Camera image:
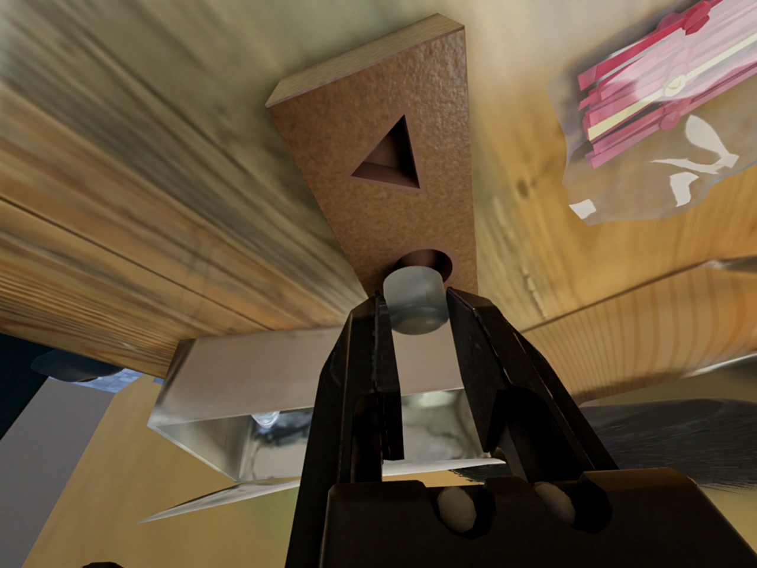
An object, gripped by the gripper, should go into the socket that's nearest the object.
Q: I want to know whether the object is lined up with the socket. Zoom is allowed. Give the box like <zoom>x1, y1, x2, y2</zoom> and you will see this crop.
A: <zoom>320, 200, 480, 360</zoom>
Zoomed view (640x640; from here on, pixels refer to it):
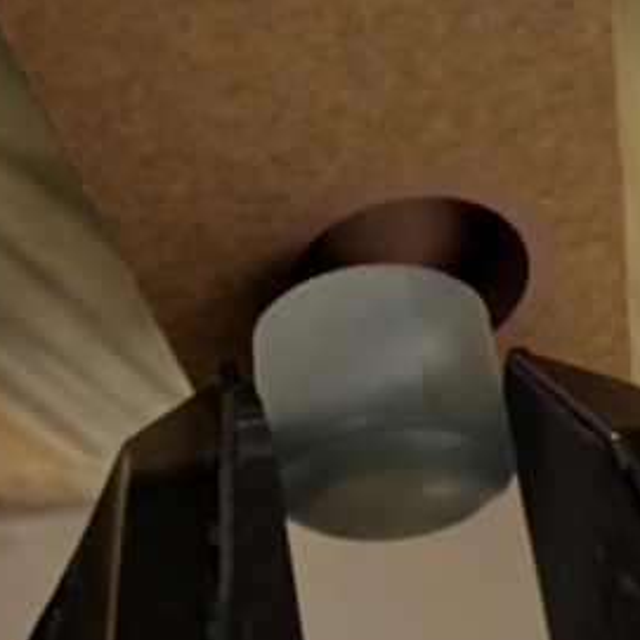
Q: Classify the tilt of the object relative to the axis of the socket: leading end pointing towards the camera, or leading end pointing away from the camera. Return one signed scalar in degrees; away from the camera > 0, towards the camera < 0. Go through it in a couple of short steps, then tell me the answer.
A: Leading end at (369, 330)
10 mm back along its center line: (381, 425)
If it were straight, that would be at (386, 415)
The difference has a component of 9.3 px away from the camera
At about 6.79 px/mm, that's 9.3 / 6.79 = 1.4 mm
Its back end leans asin(1.4 / 10) = 8° that way, so its leading end points towards the camera
=> -8
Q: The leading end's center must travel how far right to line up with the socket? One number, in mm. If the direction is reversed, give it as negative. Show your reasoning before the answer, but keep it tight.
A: Leading end at (369, 330), socket at (406, 289)
Gap along the axis ≈ 4.0 mm
Pushed straight in, it lands at (363, 300)
Its miss has a component of 44.3 px left
Scale that way ≈ 10.54 px/mm
Offset = 44.3 / 10.54 = 4.2 mm
=> 4.2
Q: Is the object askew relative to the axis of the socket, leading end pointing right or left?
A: right
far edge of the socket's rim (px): (421, 365)
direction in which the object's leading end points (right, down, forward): [-0.04, -0.84, 0.55]
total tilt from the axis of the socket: 9 degrees
